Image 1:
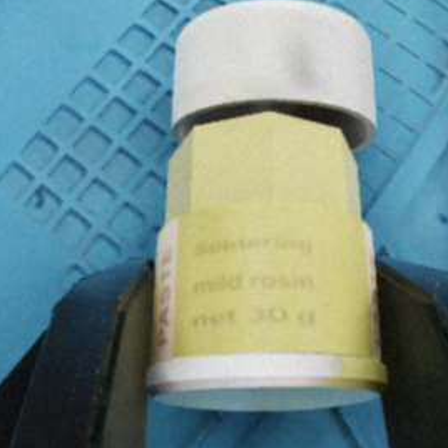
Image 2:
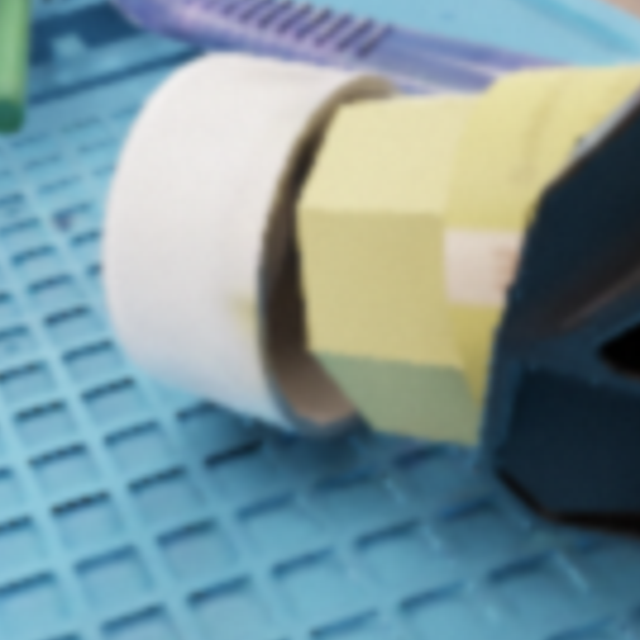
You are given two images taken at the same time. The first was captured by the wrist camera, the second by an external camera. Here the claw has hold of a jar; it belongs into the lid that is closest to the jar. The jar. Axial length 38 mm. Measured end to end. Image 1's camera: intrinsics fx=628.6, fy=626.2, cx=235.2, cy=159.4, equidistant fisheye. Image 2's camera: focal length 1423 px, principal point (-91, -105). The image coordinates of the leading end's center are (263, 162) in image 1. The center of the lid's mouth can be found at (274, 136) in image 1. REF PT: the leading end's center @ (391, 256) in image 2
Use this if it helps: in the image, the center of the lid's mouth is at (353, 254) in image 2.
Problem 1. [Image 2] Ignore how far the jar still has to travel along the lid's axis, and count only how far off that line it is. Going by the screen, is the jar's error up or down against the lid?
The error is up on the screen.

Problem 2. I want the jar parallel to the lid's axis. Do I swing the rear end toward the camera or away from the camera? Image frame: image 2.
away

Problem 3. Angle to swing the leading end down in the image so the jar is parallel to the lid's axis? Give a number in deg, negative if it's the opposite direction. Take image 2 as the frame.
-10

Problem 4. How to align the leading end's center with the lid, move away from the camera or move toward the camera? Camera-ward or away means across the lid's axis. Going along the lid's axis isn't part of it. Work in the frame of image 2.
away

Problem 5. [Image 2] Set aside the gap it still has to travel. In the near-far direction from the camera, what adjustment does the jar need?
Move it farther from the camera.
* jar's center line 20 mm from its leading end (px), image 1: (265, 280)
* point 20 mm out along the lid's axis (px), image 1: (274, 254)
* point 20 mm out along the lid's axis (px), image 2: (570, 309)
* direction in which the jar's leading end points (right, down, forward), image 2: [-0.65, 0.14, 0.75]
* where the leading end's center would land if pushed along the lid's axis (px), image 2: (340, 243)
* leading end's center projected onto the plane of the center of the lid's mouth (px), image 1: (263, 132)
